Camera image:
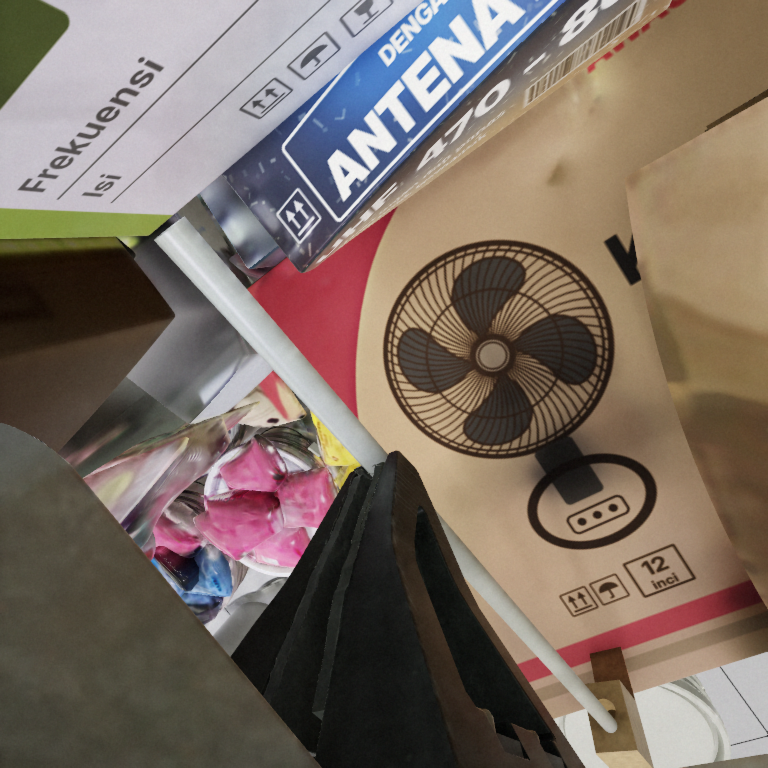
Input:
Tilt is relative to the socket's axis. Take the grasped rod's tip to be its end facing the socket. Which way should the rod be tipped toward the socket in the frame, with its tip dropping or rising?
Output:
dropping

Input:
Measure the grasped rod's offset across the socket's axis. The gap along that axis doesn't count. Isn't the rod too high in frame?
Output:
No

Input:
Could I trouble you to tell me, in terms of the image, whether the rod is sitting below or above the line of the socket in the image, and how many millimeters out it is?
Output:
Below, 6.9 mm

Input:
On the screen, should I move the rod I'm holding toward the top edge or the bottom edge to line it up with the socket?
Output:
top
